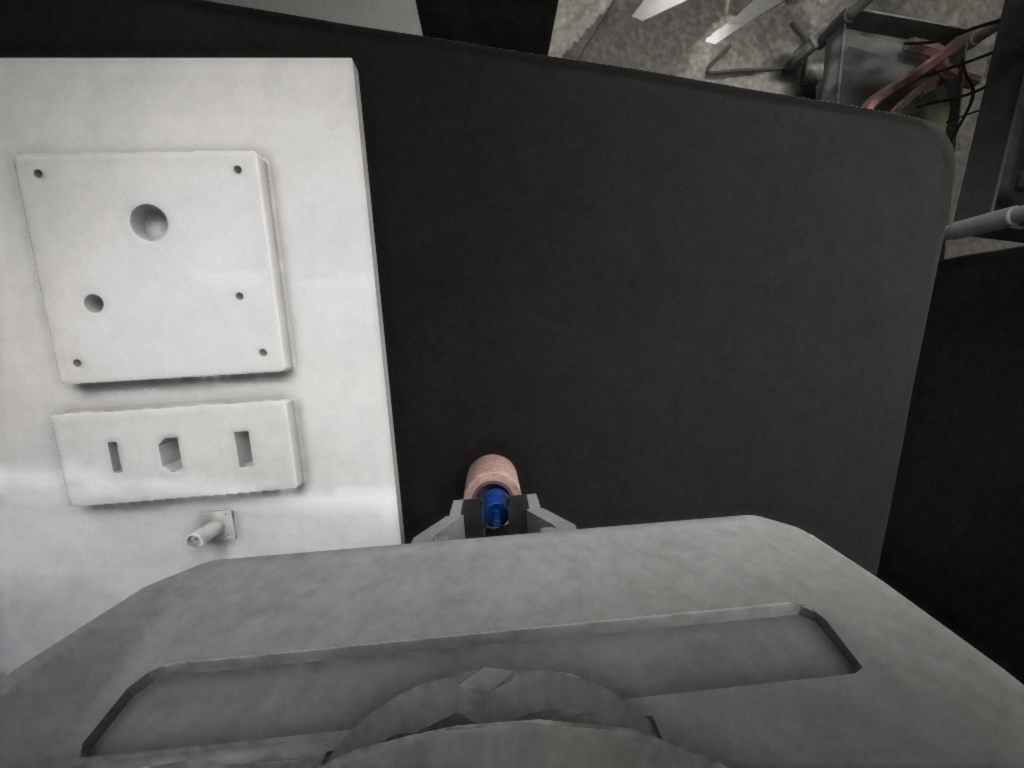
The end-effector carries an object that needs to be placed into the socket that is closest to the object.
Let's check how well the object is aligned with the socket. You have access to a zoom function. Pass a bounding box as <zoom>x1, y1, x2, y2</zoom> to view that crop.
<zoom>450, 440, 550, 540</zoom>
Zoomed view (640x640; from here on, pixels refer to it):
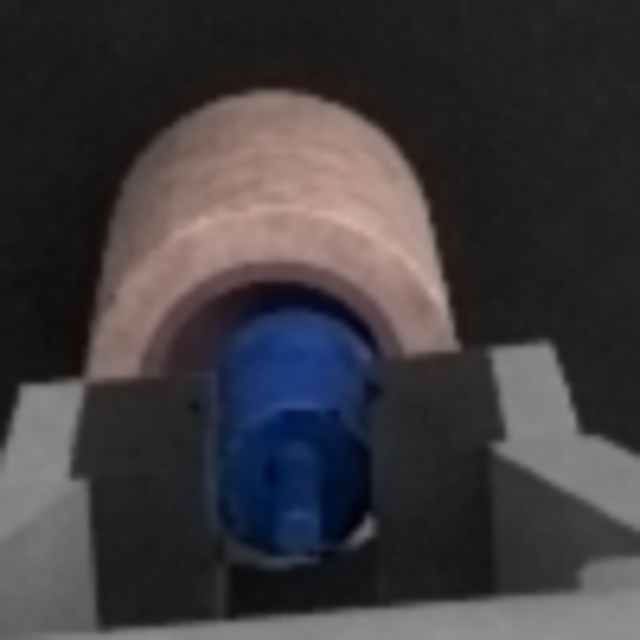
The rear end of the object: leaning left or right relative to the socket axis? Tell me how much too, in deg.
left, 0.8°
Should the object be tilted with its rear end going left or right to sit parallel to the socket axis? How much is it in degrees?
right, 0.8°
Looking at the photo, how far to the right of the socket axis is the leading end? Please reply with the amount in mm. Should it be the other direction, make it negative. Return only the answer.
+2
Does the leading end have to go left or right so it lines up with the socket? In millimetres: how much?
left, 2 mm
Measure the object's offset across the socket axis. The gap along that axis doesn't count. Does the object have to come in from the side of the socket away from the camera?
No
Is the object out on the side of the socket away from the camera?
No
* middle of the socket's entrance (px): (273, 390)
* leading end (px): (294, 387)
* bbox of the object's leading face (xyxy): [210, 307, 377, 465]
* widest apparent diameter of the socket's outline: 232 px
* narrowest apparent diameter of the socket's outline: 218 px
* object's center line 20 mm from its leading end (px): (296, 522)
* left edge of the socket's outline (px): (157, 397)
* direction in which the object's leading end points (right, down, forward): [-0.06, -0.13, 0.99]
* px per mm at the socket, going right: 12.0
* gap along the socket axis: 4 mm
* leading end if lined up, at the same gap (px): (273, 411)
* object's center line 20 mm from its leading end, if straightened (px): (299, 516)
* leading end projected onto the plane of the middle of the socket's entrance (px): (293, 366)
